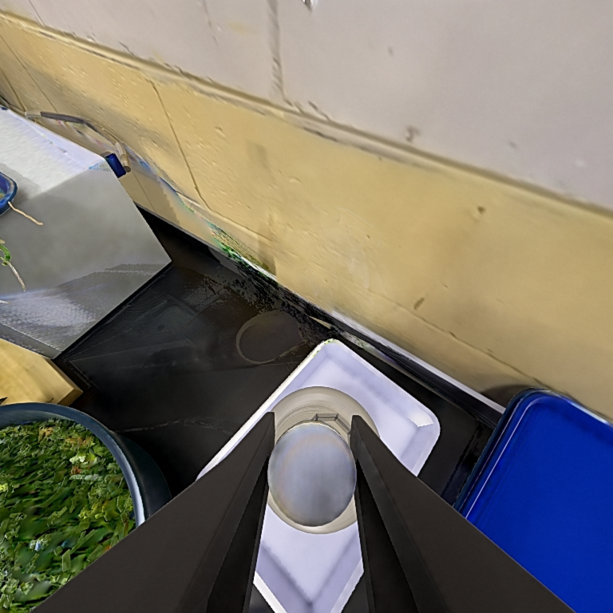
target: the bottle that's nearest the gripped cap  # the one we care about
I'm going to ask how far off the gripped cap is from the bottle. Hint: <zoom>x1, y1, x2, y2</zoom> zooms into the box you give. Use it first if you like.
<zoom>230, 360, 430, 560</zoom>
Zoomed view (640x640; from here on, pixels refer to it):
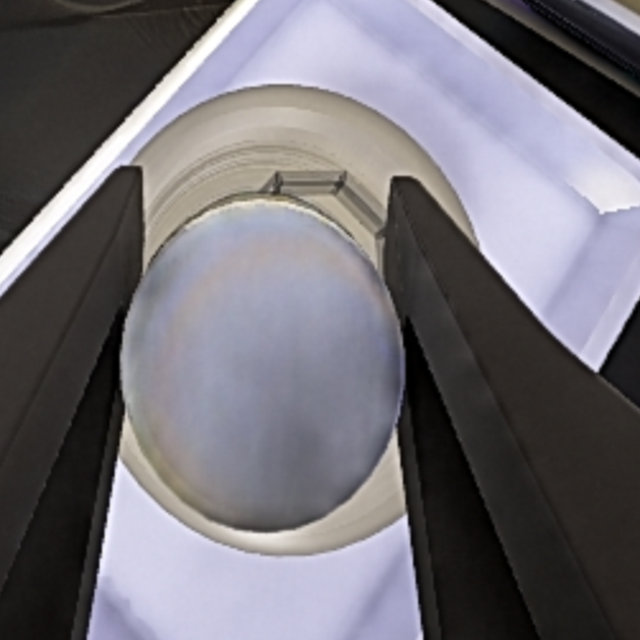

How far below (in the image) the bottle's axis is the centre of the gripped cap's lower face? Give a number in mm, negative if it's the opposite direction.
9

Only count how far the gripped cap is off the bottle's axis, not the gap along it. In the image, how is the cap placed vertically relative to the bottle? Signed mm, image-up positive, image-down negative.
-9 mm

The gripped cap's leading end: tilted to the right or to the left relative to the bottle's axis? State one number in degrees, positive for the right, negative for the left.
1

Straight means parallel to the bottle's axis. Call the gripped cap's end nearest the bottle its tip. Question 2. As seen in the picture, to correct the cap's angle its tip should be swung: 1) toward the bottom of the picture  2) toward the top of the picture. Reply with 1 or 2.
1

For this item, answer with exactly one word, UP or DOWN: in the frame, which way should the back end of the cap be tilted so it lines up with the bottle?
UP

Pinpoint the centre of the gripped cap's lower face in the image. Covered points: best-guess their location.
(261, 340)

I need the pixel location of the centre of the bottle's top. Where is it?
(315, 263)

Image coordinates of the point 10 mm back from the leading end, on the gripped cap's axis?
(261, 348)

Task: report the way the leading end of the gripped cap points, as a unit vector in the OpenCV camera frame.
[0.01, 0.45, 0.89]

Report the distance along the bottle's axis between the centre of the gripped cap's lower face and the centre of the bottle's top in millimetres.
Unclear from nearly end-on: roughly 5 to 19 mm. A side view would settle it.

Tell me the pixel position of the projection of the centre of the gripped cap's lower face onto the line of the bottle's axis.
(320, 259)

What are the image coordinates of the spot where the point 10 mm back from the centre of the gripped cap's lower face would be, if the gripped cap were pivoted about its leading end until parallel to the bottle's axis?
(263, 340)

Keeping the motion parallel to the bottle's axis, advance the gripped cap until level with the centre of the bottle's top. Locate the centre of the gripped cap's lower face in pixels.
(259, 339)
